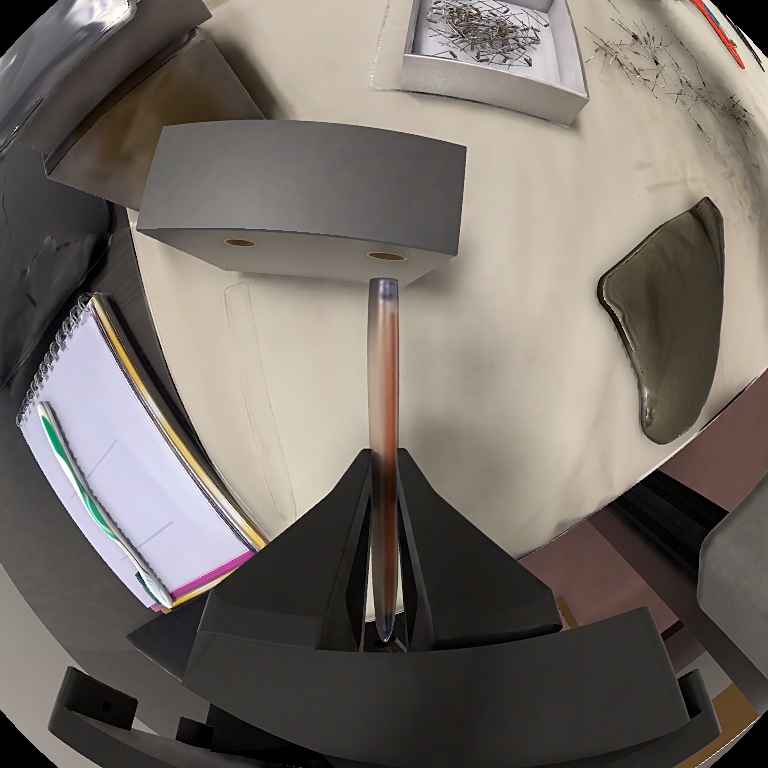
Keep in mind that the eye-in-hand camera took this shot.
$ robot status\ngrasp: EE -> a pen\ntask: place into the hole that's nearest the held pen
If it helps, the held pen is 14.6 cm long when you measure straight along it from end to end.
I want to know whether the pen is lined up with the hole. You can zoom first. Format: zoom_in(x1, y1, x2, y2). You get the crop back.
zoom_in(300, 210, 480, 390)
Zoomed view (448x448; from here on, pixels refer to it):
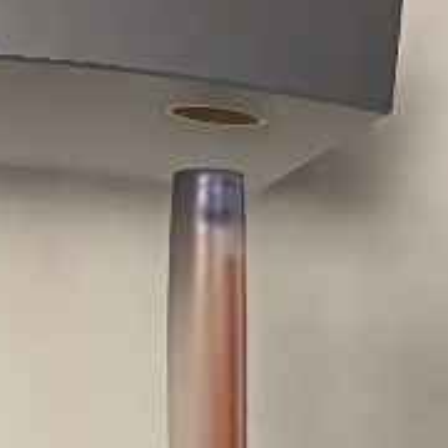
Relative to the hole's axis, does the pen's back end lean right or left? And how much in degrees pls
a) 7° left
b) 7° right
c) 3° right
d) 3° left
b
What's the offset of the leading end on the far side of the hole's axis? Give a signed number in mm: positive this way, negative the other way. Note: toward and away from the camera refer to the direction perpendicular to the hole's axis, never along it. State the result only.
1.5
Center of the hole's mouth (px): (216, 116)
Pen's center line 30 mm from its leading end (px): (208, 404)
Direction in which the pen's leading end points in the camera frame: [0.00, -1.00, -0.09]
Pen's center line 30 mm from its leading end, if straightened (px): (180, 401)
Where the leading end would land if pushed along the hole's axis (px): (215, 118)
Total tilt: 8°
